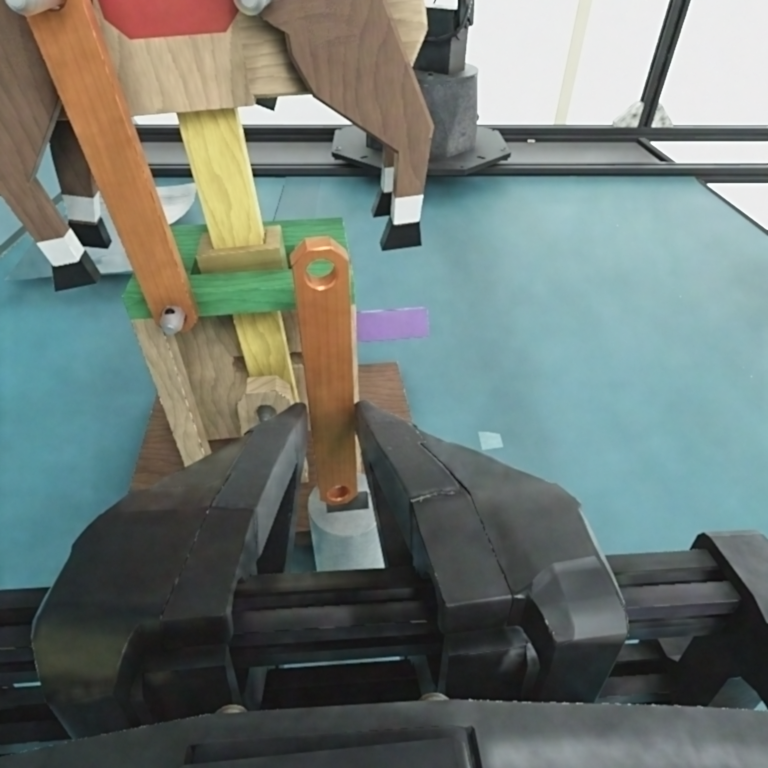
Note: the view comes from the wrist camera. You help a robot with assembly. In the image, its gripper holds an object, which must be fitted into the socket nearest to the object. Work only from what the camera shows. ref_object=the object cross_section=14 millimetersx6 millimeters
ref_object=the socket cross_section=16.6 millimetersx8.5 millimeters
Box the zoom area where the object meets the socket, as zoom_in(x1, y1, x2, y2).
zoom_in(270, 380, 430, 540)
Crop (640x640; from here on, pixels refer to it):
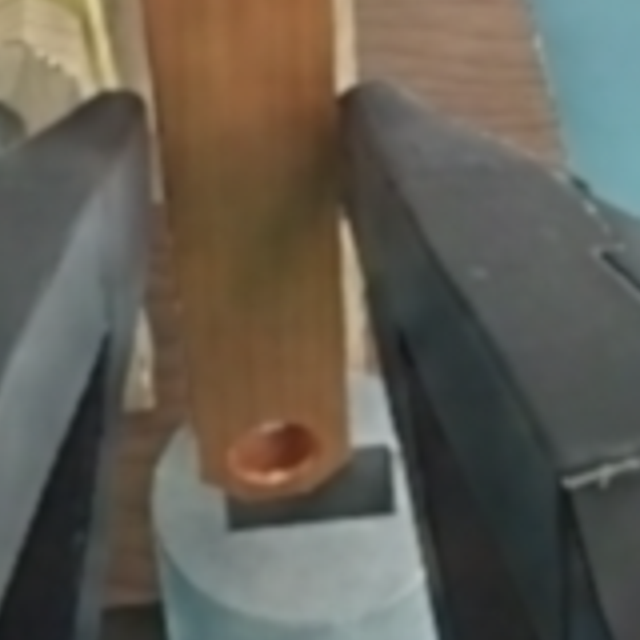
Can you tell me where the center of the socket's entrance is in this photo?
(307, 487)
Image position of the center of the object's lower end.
(274, 471)
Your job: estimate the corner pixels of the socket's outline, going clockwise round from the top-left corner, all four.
(218, 459), (389, 442), (398, 515), (222, 533)
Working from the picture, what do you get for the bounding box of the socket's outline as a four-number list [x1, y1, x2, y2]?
[218, 442, 398, 533]
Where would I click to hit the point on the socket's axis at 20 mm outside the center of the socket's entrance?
(298, 350)
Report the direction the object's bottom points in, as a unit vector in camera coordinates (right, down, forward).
[-0.01, 0.74, 0.67]
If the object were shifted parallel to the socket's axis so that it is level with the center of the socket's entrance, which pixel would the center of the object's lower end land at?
(275, 492)
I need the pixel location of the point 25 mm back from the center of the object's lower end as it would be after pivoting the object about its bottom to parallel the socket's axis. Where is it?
(259, 294)
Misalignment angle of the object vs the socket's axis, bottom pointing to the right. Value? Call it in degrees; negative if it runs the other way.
-0.1
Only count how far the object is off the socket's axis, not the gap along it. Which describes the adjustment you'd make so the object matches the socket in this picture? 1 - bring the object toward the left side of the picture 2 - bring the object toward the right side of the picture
2
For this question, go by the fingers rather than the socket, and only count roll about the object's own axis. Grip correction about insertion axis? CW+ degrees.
+7.4°
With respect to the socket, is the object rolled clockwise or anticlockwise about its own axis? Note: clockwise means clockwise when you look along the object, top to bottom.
Anticlockwise
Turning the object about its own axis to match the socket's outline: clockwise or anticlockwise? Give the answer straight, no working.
Clockwise
